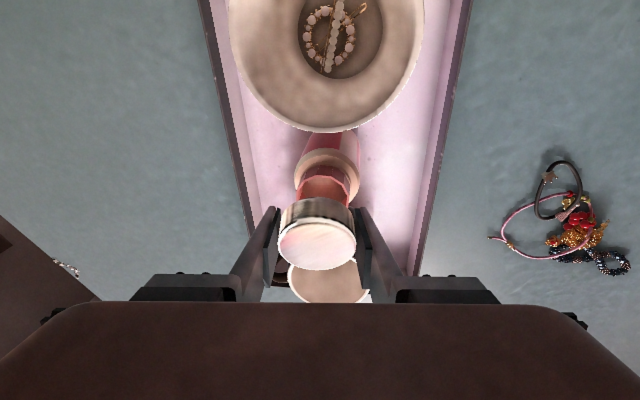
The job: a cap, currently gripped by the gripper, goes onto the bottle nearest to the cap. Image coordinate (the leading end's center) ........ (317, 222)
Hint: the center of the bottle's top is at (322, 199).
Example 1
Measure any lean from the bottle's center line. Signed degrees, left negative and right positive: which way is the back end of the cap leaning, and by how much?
+9°
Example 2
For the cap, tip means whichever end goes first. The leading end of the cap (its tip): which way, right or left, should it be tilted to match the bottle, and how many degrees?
Right, 9°
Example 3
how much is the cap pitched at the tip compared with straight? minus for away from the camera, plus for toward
+11°
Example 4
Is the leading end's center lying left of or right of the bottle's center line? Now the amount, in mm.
0 mm
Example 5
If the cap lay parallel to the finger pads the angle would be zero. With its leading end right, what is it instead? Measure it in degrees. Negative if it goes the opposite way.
0
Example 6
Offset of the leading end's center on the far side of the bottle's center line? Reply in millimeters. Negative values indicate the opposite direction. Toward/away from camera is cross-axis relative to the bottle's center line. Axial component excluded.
0
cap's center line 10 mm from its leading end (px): (317, 235)
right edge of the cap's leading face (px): (352, 226)
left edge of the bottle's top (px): (295, 193)
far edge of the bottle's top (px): (317, 220)
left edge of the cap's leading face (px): (281, 218)
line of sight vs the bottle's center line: 32°
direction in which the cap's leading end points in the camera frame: [0.01, -0.69, 0.73]
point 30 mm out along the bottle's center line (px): (315, 226)
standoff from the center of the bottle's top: 26 mm
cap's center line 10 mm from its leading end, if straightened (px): (315, 233)
